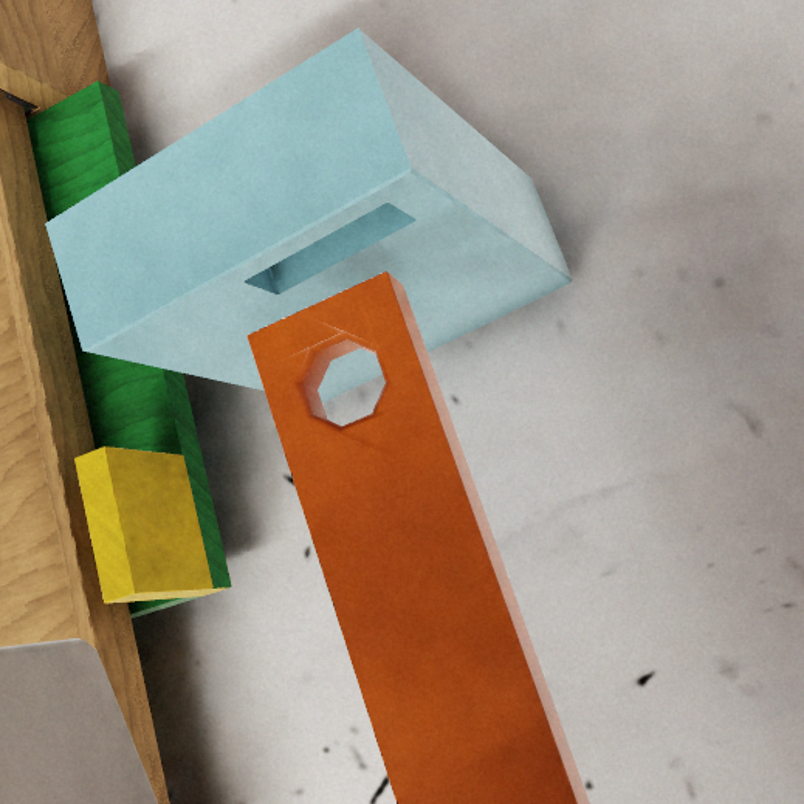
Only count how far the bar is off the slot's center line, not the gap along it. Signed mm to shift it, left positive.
-3.8 mm
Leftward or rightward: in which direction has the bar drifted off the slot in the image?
Leftward
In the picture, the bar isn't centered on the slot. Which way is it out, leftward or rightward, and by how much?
Leftward, 3.8 mm
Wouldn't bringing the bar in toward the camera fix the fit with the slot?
No
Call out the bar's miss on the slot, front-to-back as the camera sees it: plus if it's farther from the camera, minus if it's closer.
-5.3 mm
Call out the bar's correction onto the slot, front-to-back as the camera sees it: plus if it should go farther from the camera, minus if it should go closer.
+5.3 mm
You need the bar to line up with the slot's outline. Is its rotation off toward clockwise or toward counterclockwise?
It's off toward clockwise.
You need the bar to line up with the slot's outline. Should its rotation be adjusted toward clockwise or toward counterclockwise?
It should be adjusted toward counterclockwise.
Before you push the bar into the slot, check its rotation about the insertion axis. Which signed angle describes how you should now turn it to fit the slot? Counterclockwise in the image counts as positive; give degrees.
+7°
